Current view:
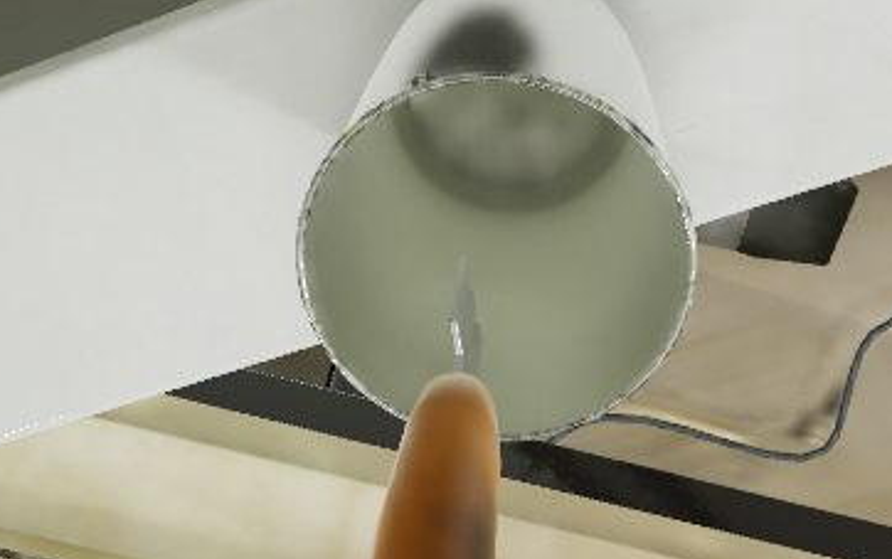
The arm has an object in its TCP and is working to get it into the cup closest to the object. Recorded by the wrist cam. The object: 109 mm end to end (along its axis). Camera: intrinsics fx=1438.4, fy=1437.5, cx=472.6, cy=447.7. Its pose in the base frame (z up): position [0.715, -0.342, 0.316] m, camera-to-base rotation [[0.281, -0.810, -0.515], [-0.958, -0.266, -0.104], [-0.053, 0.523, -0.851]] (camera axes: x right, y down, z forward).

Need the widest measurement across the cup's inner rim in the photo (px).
384
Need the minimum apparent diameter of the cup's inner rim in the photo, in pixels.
351
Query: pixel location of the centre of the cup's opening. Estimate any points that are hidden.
(494, 271)
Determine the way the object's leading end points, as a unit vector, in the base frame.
[0.00, -0.02, -1.00]
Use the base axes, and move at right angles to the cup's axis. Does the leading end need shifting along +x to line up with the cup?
Yes
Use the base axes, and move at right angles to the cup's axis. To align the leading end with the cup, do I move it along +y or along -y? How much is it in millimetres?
2.4 mm -y
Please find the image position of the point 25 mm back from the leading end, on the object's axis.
(460, 368)
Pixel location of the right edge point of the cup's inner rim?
(685, 292)
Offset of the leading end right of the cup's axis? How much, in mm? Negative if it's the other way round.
-3.3
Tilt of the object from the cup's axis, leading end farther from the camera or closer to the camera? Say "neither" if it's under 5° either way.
neither
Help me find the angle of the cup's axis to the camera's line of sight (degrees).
25
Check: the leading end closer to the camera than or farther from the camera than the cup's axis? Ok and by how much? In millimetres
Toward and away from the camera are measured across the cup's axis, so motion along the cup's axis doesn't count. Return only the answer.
4.6 mm farther
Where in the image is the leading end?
(471, 298)
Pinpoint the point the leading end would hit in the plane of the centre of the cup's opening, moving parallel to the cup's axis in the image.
(472, 294)
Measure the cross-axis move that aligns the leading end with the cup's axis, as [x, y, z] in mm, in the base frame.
[5.2, -2.4, 0.0]
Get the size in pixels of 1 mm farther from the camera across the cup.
5.6
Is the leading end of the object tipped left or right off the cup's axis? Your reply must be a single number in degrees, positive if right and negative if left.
+1
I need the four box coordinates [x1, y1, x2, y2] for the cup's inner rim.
[304, 84, 687, 434]
